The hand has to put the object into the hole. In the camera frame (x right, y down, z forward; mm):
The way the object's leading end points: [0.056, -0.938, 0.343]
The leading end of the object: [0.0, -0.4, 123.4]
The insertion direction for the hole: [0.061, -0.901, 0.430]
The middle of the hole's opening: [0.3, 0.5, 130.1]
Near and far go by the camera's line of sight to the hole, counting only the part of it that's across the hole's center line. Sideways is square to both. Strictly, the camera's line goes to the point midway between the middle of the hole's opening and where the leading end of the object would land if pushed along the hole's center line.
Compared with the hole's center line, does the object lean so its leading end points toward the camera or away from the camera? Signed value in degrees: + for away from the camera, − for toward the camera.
-5
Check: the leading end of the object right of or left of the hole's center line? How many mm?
0 mm
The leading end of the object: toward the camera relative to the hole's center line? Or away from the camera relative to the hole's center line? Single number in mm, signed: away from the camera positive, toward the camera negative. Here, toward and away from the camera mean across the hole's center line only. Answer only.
-6
